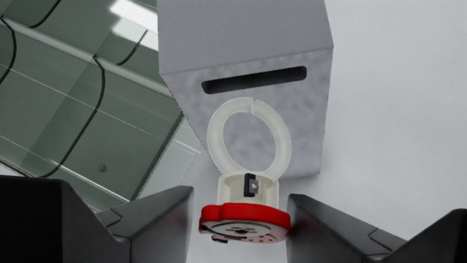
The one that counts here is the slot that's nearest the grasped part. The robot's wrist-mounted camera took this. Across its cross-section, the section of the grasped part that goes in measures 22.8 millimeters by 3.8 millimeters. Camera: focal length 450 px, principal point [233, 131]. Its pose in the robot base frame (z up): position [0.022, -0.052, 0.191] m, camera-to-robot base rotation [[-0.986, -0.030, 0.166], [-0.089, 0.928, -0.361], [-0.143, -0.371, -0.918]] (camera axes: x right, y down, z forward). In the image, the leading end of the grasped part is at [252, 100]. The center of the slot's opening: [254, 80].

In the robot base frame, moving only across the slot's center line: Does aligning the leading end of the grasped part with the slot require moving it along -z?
no
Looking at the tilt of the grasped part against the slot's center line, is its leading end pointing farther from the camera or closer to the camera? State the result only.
farther
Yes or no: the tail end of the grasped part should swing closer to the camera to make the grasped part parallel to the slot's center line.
no
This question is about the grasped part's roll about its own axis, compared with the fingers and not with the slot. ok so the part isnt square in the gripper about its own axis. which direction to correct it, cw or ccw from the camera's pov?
ccw
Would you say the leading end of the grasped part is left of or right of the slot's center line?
left
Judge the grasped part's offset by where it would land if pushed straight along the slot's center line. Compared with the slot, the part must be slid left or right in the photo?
Right
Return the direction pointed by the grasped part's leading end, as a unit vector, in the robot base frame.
[0.04, -1.00, -0.04]
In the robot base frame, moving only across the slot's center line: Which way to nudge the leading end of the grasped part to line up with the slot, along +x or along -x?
-x
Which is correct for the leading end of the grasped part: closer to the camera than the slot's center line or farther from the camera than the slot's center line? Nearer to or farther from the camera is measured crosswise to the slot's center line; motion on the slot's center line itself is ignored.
farther
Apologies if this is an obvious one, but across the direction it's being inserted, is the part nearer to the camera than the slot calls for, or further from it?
further
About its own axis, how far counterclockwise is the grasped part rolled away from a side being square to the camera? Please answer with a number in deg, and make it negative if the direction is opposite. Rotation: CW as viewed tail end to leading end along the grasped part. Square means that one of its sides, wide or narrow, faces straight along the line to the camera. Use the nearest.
-27.9
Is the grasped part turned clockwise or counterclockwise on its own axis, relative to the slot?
clockwise
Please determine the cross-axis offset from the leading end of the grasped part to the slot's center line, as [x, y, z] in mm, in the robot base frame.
[-1.3, -0.2, 5.7]
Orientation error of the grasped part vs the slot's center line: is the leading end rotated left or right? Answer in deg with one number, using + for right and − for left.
8.5
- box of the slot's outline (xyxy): [199, 65, 306, 95]
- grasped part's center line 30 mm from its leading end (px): [247, 215]
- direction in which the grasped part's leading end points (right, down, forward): [0.06, -0.91, 0.40]
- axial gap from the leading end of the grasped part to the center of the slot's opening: 2.5 mm
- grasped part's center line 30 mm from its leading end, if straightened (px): [266, 215]
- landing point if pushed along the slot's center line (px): [251, 91]
